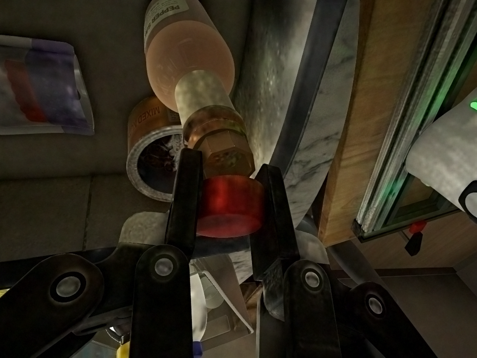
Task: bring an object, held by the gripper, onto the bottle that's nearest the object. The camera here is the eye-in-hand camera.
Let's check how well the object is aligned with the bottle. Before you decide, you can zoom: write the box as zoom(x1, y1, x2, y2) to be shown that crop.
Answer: zoom(170, 130, 300, 260)
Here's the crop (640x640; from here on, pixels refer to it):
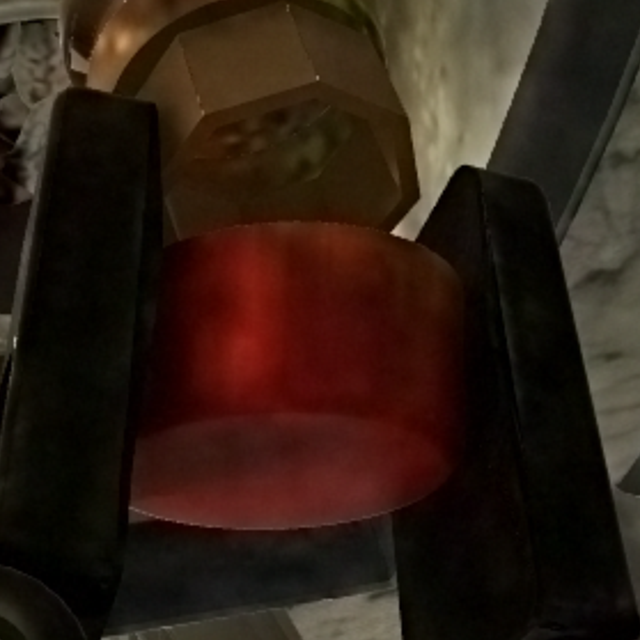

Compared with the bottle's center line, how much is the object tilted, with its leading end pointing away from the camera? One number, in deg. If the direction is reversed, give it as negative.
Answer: -11

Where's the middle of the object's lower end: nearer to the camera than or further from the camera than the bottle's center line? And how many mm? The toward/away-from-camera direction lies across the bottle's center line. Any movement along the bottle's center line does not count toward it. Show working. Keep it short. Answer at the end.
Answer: Leading end at x=285, y=306, bottle at x=288, y=197
Gap along the axis ≈ 5.1 mm
Pushed straight on, it lands at x=269, y=258
Its miss has a component of 50.8 px further from the camera
Scale that way ≈ 9.38 px/mm
Offset = 50.8 / 9.38 = 5.4 mm
=> 5.4 mm further

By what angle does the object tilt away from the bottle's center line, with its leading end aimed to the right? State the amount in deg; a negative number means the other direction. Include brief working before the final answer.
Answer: Leading end at x=285, y=306
10 mm back along its center line: x=287, y=432
If it were straight, that would be at x=320, y=411
The difference has a component of 39.8 px to the left
At about 14.54 px/mm, that's 39.8 / 14.54 = 2.7 mm
Its rear end leans asin(2.7 / 10) = 16° that way, so its leading end points to the right
=> 16
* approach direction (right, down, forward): [-0.26, -0.68, 0.68]
